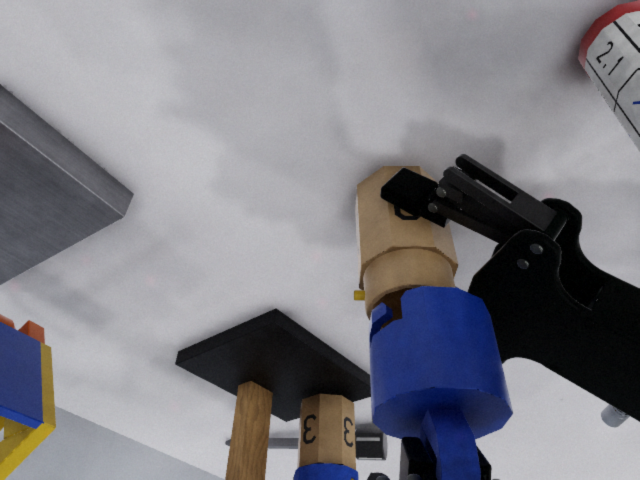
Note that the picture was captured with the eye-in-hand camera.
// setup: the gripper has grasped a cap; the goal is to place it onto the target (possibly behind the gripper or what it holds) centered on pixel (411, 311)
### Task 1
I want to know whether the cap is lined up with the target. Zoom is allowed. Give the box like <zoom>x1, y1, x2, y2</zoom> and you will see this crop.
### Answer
<zoom>320, 160, 640, 480</zoom>
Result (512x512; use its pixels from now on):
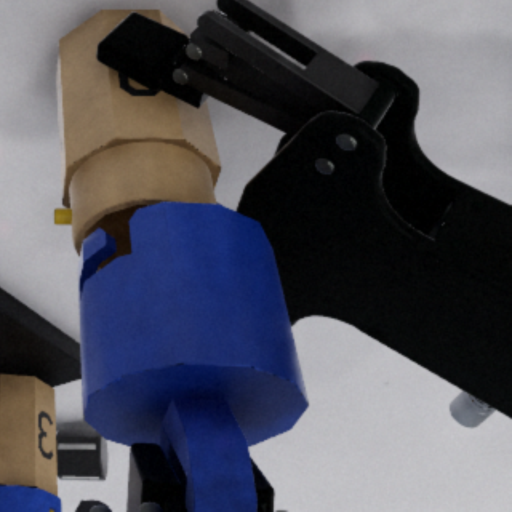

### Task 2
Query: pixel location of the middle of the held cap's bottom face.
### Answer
(172, 258)

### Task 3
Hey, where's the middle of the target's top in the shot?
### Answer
(146, 242)

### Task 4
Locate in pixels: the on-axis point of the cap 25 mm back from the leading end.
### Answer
(184, 347)

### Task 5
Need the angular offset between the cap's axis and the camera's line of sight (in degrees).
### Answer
57.2

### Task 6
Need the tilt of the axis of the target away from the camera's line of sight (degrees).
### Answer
56.2

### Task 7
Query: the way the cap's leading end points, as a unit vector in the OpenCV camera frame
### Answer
[0.04, -0.74, 0.68]

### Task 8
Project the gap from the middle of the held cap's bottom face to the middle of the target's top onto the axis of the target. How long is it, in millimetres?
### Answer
5 mm

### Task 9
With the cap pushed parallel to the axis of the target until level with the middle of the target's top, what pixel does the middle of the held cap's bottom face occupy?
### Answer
(170, 243)

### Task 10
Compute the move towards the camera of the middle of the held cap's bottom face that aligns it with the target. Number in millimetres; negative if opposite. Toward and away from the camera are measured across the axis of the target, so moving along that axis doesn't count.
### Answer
1

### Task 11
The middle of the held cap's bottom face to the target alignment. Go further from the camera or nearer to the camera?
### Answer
Nearer

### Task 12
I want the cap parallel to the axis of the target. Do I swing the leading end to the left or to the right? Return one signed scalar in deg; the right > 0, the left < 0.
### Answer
-0.9

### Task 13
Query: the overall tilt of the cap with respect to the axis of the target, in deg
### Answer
1.0
